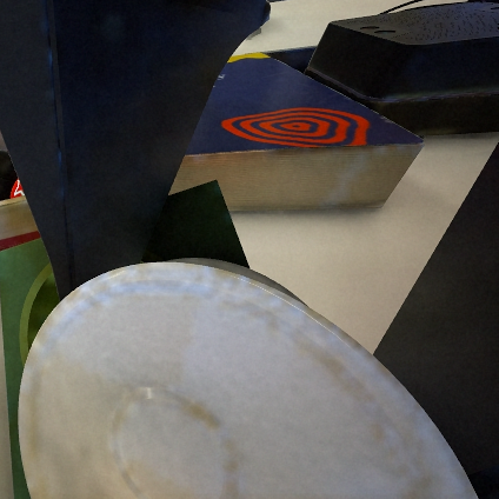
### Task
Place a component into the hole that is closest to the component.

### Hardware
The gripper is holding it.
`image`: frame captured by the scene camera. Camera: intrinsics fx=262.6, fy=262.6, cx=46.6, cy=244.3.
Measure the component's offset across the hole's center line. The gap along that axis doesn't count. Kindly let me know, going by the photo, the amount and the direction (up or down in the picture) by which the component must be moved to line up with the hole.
Up, 4.5 mm
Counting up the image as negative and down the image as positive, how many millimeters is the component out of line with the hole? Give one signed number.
+4.5 mm
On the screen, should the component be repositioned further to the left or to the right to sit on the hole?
It should be repositioned further to the left.
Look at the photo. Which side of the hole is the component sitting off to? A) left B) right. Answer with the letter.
B
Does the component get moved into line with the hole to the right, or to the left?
left
